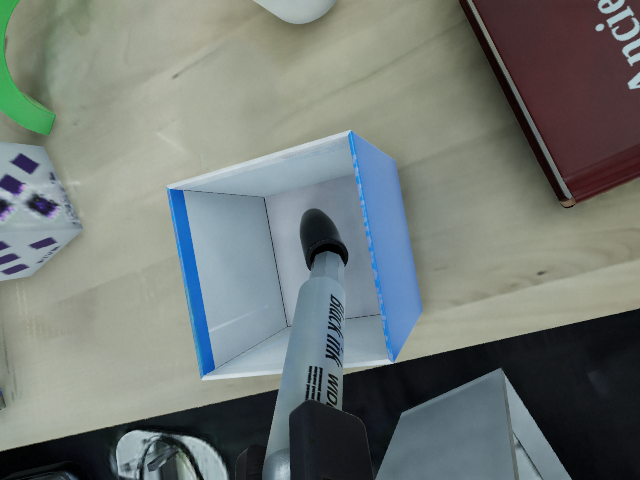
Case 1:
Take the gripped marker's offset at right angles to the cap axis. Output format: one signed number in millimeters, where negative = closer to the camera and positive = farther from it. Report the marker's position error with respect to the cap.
1.6

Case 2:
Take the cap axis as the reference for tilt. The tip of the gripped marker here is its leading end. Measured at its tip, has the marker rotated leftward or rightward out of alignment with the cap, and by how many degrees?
Rightward, 12.7°

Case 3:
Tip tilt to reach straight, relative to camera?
4.2° toward the camera.

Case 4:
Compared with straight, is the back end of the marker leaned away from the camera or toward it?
Toward the camera
